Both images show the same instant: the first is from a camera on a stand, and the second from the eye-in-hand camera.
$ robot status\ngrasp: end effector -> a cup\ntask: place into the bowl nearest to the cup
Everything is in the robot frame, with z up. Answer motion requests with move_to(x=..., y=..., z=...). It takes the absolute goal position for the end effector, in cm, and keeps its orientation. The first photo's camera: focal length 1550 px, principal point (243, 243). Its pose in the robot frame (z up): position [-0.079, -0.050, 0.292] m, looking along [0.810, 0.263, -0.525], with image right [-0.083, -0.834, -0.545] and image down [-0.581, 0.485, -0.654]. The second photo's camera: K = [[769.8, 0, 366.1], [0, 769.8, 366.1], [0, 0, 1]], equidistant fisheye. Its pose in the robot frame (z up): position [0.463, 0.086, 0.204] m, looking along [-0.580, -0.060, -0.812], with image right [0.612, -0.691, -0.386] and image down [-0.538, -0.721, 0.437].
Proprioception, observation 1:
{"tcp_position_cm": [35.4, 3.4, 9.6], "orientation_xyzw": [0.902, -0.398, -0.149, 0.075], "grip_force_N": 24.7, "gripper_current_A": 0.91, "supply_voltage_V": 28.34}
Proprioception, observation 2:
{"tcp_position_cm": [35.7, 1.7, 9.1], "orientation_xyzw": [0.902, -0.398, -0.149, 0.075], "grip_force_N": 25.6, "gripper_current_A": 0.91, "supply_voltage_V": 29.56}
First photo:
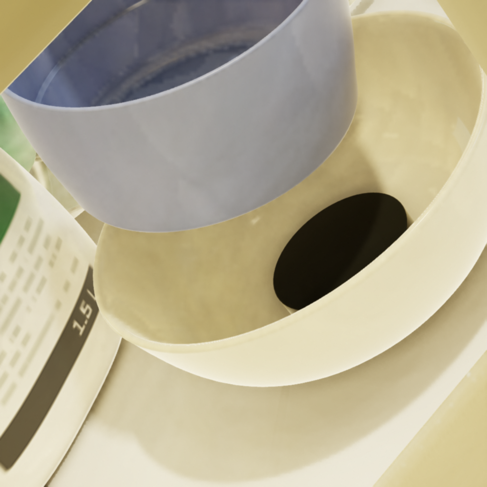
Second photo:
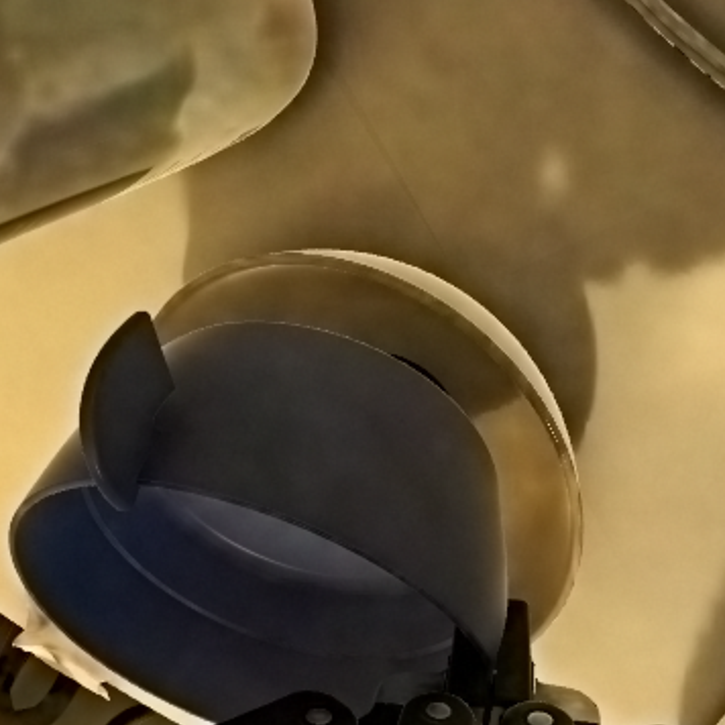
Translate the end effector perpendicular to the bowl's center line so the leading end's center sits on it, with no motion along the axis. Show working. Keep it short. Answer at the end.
Now at [35.7, 1.7, 9.1]
Move by [-1.6, -1.3, 0.0]
x: 35.7 - 1.6 = 34.1
y: 1.7 - 1.3 = 0.4
z: 9.1 + 0.0 = 9.1
Answer: move_to(x=34.1, y=0.4, z=9.1)
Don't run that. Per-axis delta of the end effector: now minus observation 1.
[0.3, -1.7, -0.5]
